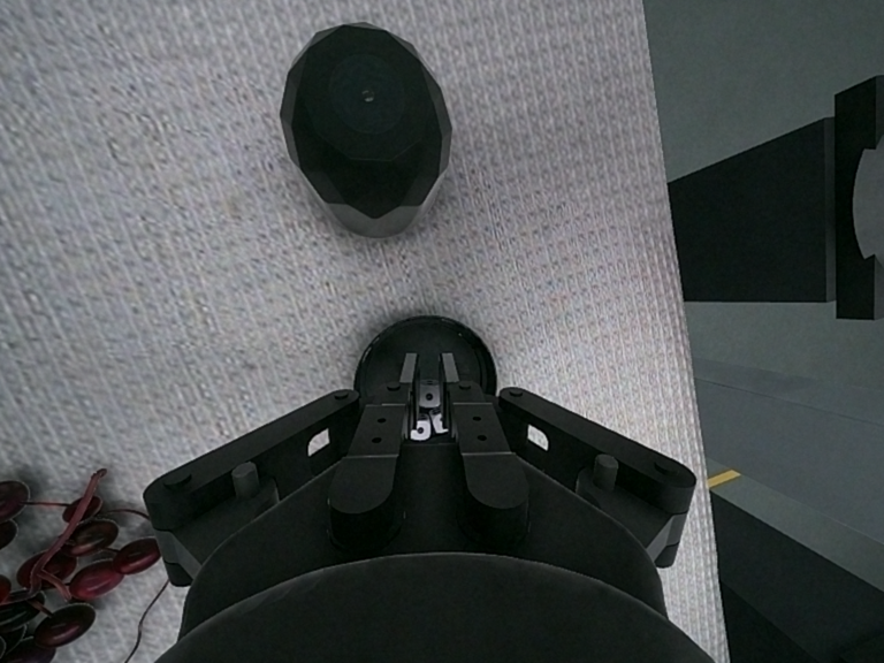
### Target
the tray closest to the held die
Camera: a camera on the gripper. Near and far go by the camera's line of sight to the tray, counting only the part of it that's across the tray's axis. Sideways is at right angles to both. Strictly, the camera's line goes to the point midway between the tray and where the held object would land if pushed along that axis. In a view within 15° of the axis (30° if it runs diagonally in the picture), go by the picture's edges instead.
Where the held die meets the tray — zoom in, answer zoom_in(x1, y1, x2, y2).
zoom_in(260, 260, 560, 560)
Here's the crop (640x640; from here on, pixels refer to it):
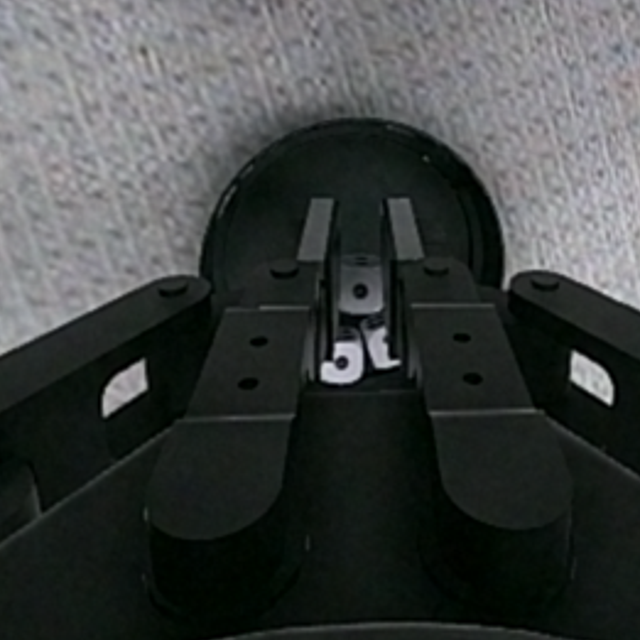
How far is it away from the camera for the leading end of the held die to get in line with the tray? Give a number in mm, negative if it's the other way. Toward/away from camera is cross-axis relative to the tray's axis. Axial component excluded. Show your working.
Leading end at [360, 275], tray at [358, 272]
Gap along the axis ≈ 1.4 mm
Pushed straight in, it lands at [359, 273]
Its miss has a component of 2.1 px away from the camera
Scale that way ≈ 3.67 px/mm
Offset = 2.1 / 3.67 = 0.6 mm
Final answer: -0.6
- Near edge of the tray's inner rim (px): [291, 137]
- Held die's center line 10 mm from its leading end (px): [360, 289]
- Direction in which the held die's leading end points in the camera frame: [-0.03, -0.15, 0.99]
